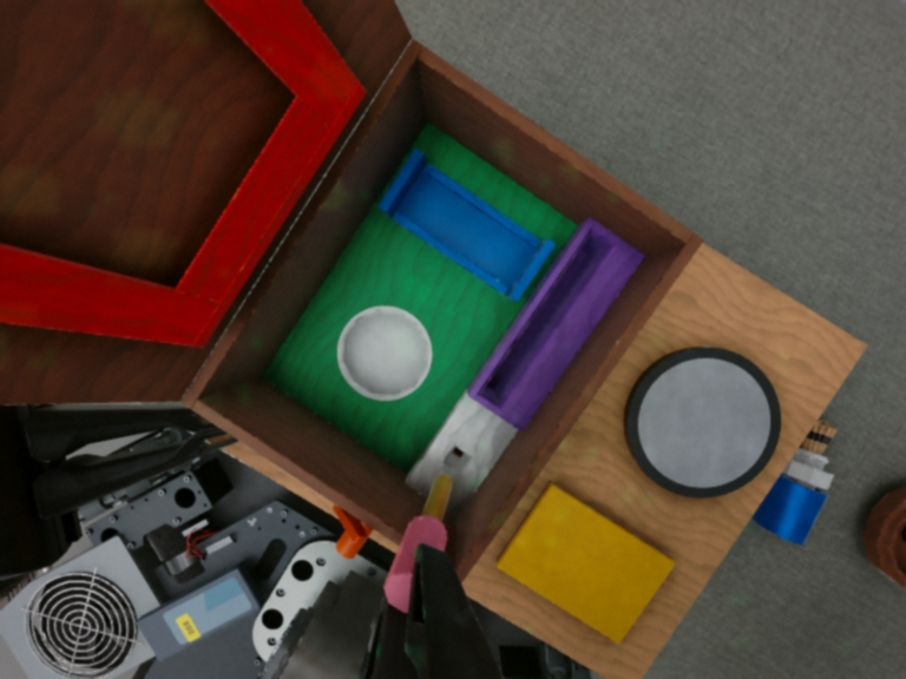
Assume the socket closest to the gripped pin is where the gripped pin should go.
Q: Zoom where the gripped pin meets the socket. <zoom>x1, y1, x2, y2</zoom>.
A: <zoom>380, 400, 500, 520</zoom>
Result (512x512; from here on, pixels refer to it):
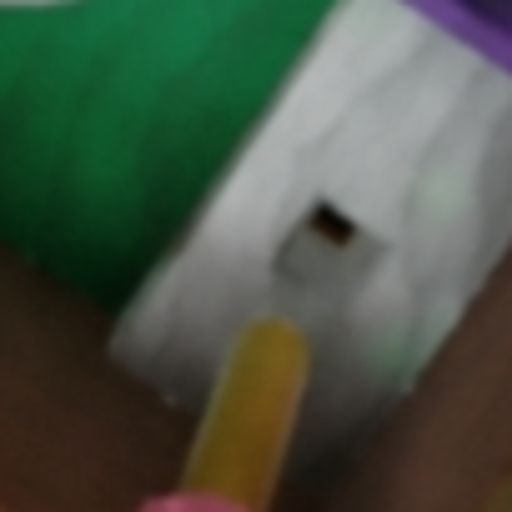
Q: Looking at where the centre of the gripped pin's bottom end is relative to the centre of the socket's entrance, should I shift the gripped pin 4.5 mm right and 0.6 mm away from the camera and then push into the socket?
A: No. Swing the gripped pin's tail end 8 degrees right and 11 degrees toward the camera, pivoting on its leading end. Then make that move, and push it straight in.
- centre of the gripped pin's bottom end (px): (276, 334)
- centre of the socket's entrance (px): (333, 256)
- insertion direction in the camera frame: [0.01, -0.06, 1.00]
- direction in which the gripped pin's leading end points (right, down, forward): [0.16, -0.24, 0.96]
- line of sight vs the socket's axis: 18 degrees
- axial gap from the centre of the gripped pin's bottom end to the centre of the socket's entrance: 21.9 mm
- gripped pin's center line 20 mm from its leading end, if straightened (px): (267, 437)
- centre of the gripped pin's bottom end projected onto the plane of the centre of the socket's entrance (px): (284, 247)
